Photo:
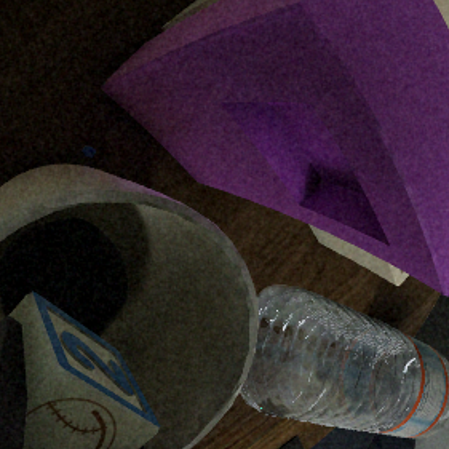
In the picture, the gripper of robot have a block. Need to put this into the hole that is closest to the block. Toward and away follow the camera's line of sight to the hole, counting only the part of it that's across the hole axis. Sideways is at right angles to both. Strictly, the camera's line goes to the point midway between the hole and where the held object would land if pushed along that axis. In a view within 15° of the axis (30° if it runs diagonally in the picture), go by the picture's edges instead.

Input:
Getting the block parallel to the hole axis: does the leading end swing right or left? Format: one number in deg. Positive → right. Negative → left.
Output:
-0.1
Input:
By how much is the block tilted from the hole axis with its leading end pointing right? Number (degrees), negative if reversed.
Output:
0.1
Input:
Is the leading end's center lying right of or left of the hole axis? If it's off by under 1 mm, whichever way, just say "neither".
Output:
Left
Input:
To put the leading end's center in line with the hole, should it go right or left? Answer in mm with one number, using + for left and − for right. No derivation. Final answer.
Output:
-3
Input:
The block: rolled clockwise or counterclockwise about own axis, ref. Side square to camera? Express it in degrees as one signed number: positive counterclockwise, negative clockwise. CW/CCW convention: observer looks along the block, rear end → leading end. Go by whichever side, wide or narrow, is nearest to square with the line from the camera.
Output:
-35.6
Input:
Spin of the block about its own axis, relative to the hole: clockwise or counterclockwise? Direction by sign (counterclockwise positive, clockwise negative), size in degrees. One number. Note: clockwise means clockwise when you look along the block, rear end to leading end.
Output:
-8.1
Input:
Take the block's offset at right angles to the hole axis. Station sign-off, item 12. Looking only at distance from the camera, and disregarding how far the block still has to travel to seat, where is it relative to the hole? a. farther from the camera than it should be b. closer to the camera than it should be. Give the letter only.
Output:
b
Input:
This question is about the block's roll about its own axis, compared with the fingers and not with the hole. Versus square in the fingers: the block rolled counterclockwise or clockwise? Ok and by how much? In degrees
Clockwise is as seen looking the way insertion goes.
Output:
7.7 deg clockwise
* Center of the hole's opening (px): (304, 165)
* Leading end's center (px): (95, 356)
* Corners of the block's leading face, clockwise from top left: (31, 288), (120, 351), (162, 429), (56, 364)
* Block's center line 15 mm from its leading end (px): (49, 402)
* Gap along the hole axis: 63 mm
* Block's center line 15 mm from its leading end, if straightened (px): (49, 402)
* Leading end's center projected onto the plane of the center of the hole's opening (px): (302, 146)
